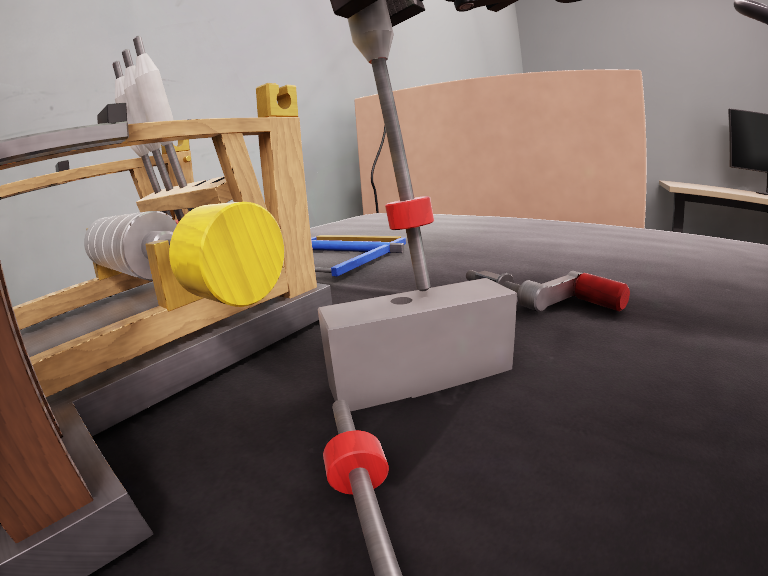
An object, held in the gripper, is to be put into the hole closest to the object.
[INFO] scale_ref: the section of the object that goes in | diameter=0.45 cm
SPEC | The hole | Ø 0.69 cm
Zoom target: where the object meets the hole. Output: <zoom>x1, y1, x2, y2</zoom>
<zoom>360, 180, 500, 320</zoom>
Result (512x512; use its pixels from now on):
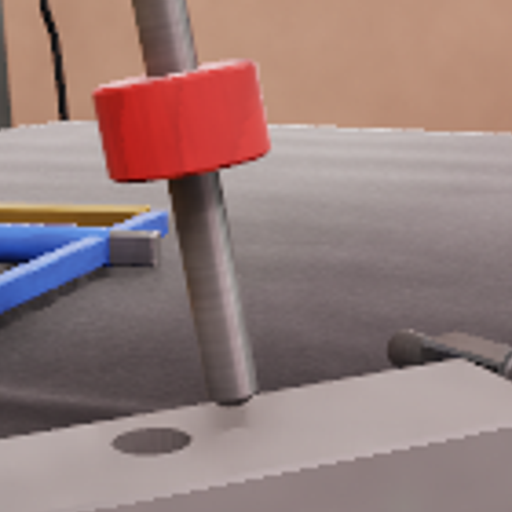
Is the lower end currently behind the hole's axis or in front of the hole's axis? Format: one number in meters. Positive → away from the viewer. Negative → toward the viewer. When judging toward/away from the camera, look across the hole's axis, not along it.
0.0034
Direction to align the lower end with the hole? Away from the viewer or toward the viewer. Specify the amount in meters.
toward, 0.0034 m
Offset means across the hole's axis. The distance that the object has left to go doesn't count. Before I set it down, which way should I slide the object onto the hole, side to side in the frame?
Left
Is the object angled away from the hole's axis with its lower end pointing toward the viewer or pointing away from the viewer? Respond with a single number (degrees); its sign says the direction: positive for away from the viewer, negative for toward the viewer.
-2
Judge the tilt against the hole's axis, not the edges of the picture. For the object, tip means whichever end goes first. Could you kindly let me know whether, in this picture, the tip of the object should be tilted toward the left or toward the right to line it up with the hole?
The tip should be tilted toward the left.
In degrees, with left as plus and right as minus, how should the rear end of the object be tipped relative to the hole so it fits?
-7°
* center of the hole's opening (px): (151, 441)
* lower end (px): (234, 402)
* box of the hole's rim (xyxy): [111, 427, 192, 455]
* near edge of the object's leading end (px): (235, 409)
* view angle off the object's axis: 74°
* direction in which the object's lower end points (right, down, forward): [0.20, 0.95, 0.26]
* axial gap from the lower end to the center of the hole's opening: 0.0020 m
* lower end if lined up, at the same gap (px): (150, 419)
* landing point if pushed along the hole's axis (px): (235, 423)
